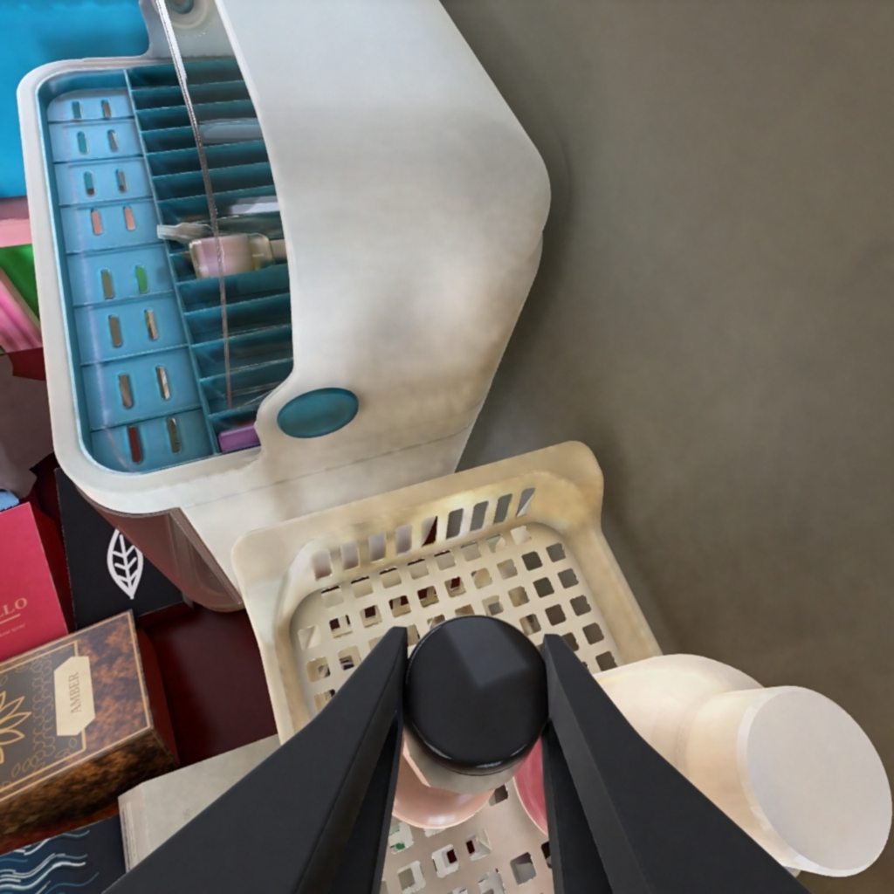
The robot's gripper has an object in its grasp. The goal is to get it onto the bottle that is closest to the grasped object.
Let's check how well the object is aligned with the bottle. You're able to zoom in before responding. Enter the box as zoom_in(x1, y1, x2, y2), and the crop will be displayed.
zoom_in(350, 620, 570, 840)
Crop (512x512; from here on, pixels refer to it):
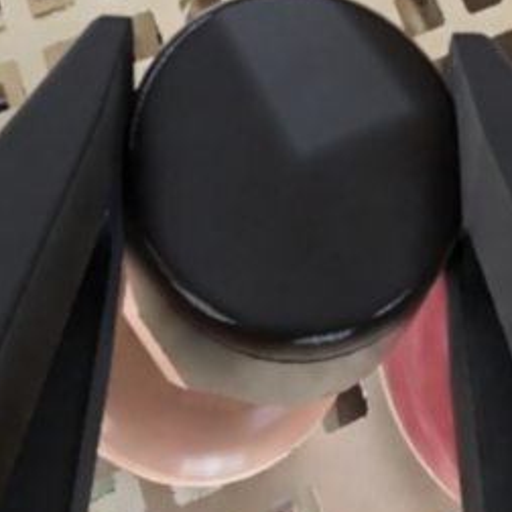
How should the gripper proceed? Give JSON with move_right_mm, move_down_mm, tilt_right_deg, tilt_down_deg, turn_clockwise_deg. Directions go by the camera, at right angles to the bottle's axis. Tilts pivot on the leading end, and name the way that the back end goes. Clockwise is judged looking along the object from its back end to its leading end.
{"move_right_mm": 1.9, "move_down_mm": 4.0, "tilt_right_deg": 10, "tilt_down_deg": 14, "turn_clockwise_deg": 0}
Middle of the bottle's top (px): x=239, y=281
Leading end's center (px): x=276, y=228
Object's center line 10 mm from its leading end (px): x=279, y=191
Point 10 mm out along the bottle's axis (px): x=257, y=281
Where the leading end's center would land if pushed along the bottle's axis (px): x=222, y=239
